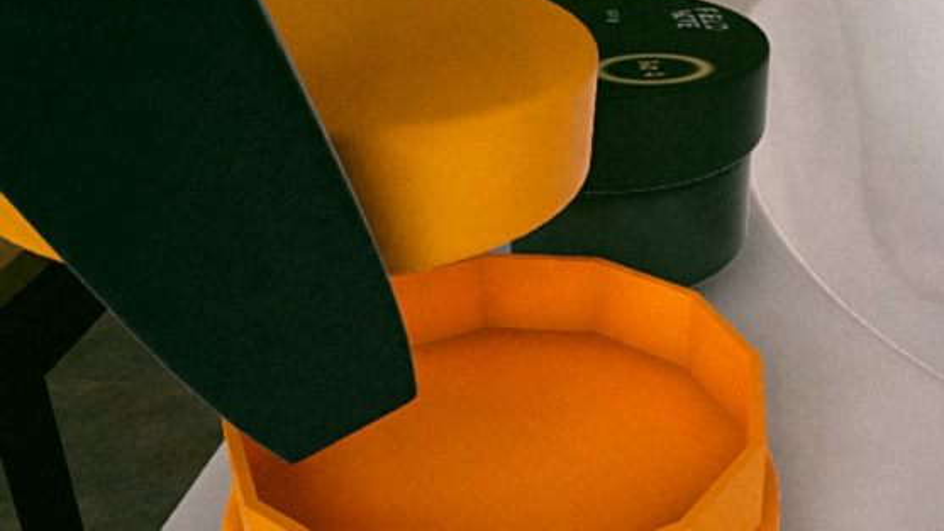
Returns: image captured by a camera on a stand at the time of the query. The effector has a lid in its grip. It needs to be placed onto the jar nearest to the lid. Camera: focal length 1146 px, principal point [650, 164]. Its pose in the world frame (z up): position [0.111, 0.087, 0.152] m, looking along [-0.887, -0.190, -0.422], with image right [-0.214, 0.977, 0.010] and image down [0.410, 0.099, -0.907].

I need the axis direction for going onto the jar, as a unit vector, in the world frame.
[0.00, 0.00, -1.00]
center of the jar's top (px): [503, 382]

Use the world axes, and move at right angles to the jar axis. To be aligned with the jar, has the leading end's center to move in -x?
no
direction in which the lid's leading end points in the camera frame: [-0.10, 0.92, 0.38]
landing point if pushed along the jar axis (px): [318, 325]

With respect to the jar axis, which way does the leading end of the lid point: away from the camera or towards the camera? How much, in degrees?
towards, 1 degree

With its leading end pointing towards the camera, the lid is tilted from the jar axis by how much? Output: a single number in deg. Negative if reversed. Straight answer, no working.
1
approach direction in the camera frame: [-0.01, 0.91, 0.42]

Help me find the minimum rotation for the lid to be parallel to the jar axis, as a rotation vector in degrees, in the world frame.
[4, 3, 0]
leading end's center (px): [294, 146]

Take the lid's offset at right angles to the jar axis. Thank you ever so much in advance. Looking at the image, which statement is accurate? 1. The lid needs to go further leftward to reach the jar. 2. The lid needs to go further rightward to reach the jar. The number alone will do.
2
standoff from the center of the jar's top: 26.3 mm

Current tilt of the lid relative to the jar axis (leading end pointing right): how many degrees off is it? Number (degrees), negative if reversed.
-5

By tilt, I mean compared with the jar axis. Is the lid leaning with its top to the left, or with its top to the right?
Top to the right

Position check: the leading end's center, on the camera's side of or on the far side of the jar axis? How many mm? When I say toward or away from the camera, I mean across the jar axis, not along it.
far side, 18.5 mm

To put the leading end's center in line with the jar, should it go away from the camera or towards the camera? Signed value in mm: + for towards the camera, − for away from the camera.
18.5
